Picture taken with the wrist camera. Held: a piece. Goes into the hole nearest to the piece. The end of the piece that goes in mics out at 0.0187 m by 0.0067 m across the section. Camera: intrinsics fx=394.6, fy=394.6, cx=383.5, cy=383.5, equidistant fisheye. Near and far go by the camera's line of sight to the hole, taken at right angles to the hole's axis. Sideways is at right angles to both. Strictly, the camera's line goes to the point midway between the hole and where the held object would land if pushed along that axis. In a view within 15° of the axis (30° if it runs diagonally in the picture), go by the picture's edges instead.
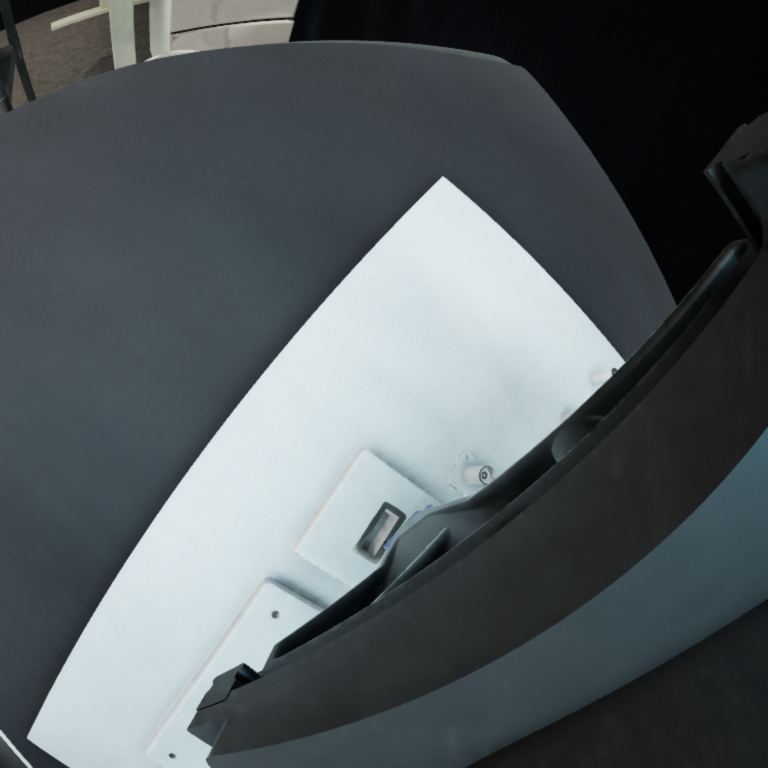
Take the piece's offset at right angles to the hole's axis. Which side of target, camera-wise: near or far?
Far.
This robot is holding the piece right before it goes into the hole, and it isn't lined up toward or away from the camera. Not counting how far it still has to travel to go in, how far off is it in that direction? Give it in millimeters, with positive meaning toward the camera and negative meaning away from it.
-2.1 mm
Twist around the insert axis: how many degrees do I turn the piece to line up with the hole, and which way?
14°, counterclockwise
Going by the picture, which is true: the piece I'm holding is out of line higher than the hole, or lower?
higher
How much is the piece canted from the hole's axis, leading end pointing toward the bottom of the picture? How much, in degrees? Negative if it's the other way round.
6
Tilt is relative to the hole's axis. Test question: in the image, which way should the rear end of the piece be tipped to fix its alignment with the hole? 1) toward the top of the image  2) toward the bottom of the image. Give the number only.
2
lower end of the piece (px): (405, 534)
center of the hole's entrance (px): (380, 532)
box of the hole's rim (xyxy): [360, 508, 400, 557]
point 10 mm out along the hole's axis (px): (390, 536)
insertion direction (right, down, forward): [-0.36, 0.19, 0.91]
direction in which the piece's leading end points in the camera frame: [-0.36, 0.30, 0.88]
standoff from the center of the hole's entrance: 0.0172 m
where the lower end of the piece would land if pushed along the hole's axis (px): (387, 528)
